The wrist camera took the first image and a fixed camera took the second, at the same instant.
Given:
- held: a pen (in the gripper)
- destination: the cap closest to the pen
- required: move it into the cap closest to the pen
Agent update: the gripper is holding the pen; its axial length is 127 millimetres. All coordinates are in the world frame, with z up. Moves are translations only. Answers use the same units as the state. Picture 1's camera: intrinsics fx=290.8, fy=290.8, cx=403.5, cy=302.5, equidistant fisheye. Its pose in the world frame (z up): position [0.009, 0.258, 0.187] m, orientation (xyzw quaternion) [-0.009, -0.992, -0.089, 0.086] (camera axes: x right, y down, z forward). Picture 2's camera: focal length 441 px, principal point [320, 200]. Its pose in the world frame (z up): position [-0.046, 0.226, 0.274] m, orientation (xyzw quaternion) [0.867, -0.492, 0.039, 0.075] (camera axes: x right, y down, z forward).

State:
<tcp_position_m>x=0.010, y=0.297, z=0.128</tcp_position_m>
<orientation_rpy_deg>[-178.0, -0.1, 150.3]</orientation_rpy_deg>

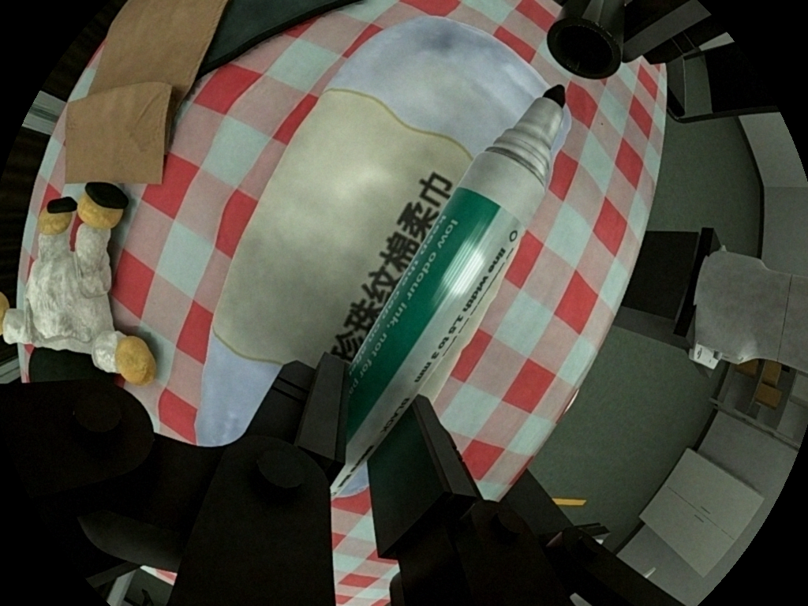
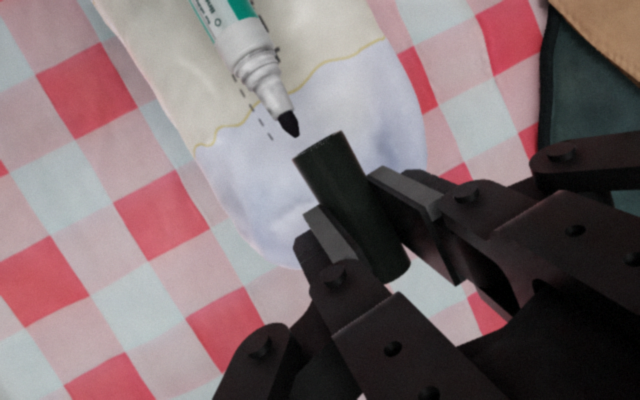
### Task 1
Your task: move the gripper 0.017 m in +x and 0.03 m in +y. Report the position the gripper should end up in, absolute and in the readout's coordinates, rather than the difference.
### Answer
x=0.027, y=0.327, z=0.128

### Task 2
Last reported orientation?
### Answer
[-178.0, -0.1, 150.3]
